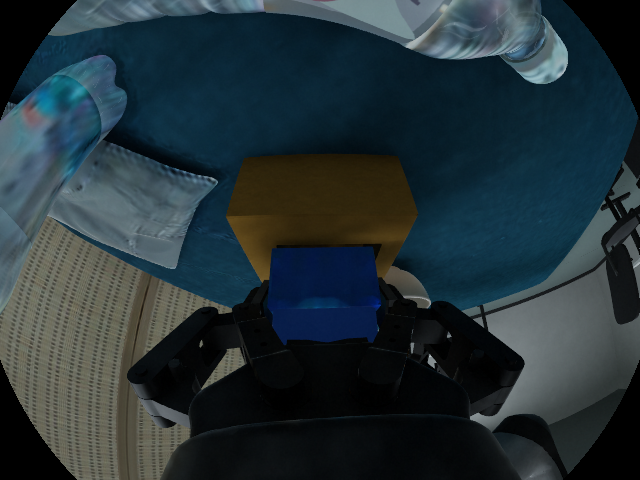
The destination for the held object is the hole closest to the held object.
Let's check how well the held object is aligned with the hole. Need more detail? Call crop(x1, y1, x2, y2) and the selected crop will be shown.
crop(210, 200, 410, 400)
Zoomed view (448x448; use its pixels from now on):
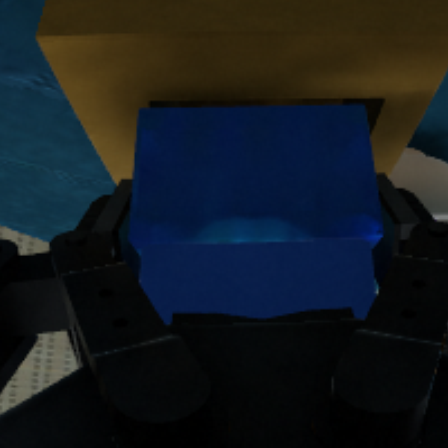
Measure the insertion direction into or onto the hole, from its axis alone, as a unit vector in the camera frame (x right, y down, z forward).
[-0.01, -0.84, 0.54]
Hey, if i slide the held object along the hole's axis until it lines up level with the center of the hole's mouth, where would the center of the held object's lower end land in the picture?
(251, 148)
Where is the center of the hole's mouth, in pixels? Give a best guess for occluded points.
(265, 152)
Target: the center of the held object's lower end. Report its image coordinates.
(251, 156)
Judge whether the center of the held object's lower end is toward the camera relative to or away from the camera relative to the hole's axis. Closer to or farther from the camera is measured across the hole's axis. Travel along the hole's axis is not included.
Toward
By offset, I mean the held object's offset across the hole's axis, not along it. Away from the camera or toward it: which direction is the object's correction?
Away from the camera.
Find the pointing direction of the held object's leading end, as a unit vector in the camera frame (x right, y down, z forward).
[-0.02, -0.84, 0.54]
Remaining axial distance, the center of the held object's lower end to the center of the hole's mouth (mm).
3.0 mm
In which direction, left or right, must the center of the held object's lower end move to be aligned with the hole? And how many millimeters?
Right, 4.5 mm
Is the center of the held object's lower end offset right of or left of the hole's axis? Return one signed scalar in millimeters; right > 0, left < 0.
-4.5
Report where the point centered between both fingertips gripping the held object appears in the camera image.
(253, 209)
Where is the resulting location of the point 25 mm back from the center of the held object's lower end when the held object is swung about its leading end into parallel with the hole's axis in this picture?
(252, 231)
